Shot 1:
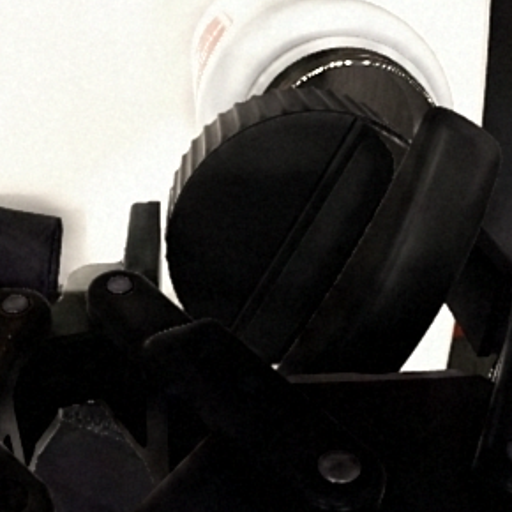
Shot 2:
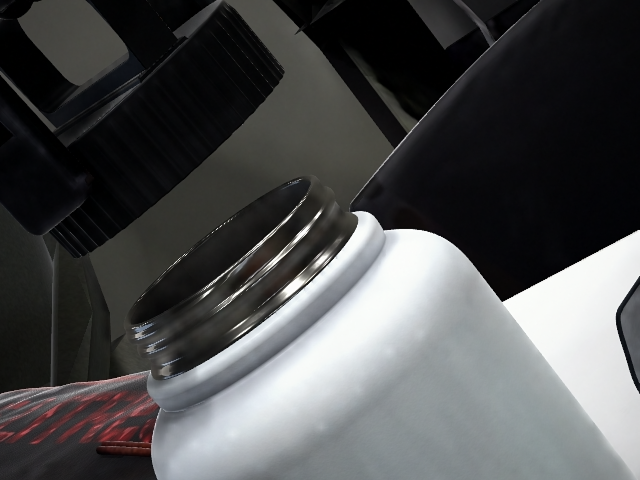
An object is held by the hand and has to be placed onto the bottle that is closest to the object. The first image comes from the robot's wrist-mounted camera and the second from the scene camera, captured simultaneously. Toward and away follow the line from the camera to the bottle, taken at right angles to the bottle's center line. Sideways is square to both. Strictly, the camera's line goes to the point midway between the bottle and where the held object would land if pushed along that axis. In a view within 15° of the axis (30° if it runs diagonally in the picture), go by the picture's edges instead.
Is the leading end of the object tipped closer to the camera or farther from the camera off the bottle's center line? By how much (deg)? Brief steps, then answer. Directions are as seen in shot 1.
If it were straight, the object would be seen about 23° from end-on
It's seen about 27° from end-on
Its tail end leans 27 - 23 = 4° farther from the camera, so its leading end points closer to the camera
=> closer, 4°
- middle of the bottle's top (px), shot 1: (355, 156)
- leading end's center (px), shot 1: (295, 210)
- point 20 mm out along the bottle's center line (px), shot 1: (373, 178)
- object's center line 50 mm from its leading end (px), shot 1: (336, 315)
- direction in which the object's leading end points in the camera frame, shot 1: [-0.02, -0.48, 0.88]
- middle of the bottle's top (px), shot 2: (218, 249)
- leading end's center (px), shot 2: (179, 164)
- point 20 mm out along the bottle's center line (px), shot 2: (165, 183)
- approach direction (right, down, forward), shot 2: [0.60, 0.78, 0.18]
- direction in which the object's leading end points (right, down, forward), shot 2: [0.66, 0.73, 0.16]
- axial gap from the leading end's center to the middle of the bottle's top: 18.7 mm
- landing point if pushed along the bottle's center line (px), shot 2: (227, 224)
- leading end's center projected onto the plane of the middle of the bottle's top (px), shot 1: (286, 187)
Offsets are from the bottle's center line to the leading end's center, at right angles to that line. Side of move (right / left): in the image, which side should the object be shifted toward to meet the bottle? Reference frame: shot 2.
Left
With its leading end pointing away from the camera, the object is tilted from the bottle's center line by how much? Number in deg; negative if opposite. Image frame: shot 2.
-1
